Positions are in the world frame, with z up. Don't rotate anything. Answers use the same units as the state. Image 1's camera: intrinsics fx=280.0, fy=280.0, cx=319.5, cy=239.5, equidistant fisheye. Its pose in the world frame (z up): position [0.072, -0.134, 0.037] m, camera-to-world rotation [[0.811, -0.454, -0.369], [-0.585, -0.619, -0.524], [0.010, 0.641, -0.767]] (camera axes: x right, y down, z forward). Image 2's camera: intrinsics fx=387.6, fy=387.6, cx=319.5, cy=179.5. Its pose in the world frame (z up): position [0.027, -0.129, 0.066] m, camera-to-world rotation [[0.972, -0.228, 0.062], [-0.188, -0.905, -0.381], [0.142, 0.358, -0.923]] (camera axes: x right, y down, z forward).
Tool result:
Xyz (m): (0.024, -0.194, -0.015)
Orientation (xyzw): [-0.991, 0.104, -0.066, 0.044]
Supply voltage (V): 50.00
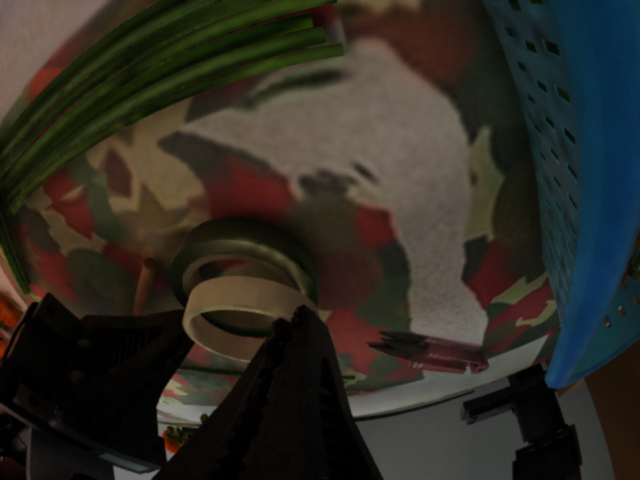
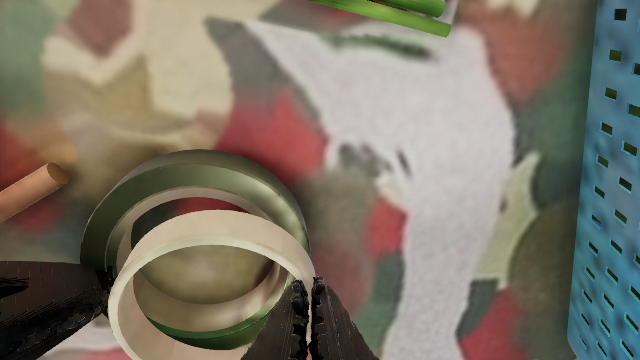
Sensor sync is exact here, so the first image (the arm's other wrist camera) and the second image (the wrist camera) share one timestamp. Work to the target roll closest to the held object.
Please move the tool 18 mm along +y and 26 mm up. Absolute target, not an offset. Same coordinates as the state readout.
(0.024, -0.176, 0.011)
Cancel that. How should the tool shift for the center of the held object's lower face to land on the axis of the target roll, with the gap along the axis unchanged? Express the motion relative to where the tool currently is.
(-0.006, 0.003, 0.000)
